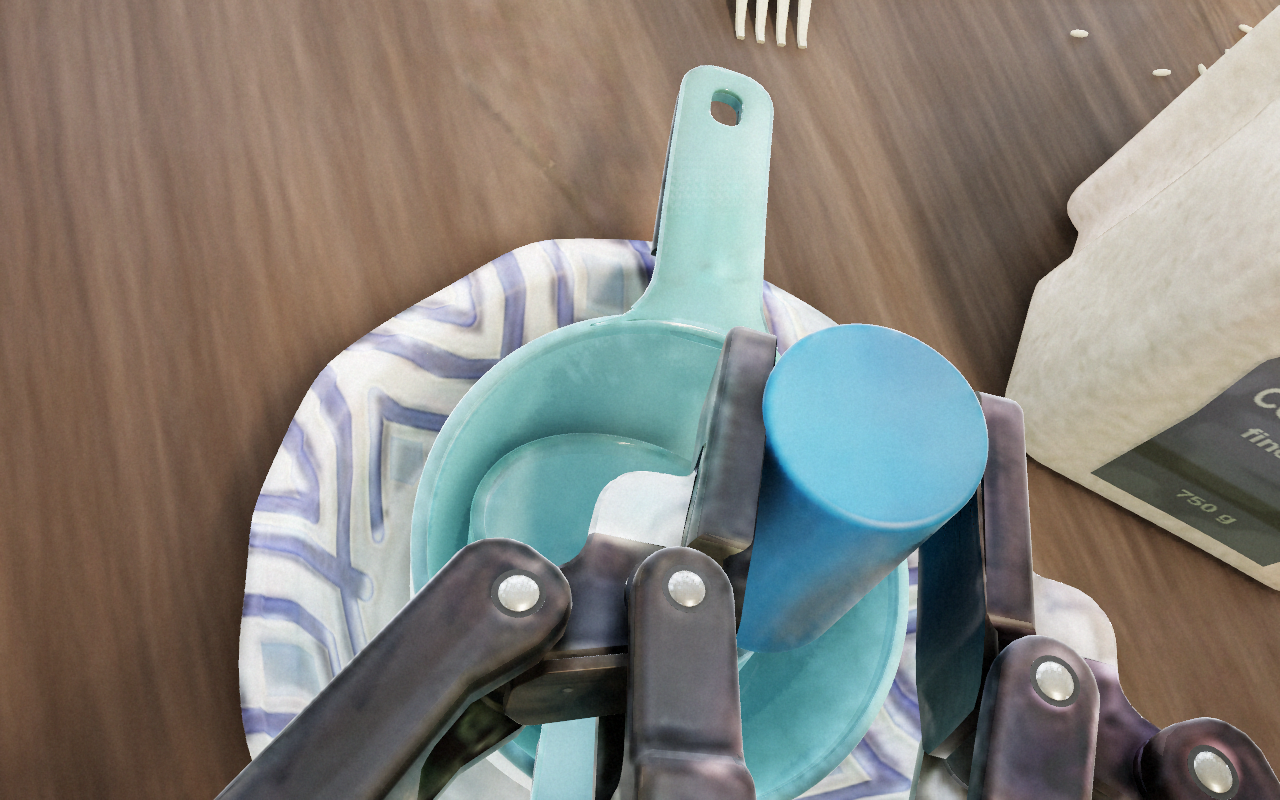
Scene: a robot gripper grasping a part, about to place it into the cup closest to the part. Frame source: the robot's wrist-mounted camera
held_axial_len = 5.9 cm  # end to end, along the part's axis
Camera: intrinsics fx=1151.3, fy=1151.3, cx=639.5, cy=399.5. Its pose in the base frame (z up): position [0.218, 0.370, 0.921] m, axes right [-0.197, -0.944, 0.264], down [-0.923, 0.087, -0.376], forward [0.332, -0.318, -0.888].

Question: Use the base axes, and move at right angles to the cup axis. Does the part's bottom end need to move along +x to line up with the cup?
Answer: yes
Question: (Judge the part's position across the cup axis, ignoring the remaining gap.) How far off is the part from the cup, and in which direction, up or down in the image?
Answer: 3.3 mm down
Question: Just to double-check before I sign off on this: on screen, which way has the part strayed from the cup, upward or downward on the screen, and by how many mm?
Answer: Downward, 3.3 mm
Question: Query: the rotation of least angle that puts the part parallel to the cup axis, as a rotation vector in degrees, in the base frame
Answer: [4, -6, 0]
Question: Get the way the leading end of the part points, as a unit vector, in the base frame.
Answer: [-0.10, -0.08, -0.99]
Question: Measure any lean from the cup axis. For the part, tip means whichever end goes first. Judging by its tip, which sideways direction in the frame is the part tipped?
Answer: Right
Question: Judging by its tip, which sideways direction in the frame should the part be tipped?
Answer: Left
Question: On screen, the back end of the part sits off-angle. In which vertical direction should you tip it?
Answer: Down
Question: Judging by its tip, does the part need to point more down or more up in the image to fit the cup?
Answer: up
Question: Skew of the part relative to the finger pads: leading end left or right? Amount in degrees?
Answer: 1 deg left
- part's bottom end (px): [761, 569]
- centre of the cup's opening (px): [676, 548]
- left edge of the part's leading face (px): [675, 565]
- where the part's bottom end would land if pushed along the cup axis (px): [756, 572]
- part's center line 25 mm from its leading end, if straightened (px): [818, 529]
